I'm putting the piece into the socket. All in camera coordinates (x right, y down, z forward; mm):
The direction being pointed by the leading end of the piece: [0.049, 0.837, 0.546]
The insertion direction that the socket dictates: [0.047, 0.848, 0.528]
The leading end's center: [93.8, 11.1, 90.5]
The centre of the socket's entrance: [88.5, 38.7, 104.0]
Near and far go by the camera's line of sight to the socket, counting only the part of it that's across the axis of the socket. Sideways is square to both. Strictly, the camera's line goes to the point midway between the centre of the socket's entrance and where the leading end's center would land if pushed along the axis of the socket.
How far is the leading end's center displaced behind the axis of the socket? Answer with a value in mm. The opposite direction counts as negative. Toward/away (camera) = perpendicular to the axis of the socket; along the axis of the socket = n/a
+7.3
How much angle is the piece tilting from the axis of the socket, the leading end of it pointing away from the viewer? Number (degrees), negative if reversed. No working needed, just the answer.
+0.9
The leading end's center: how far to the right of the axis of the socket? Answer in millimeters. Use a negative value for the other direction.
+1.8
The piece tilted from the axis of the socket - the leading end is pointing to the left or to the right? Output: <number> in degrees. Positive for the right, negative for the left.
-0.9
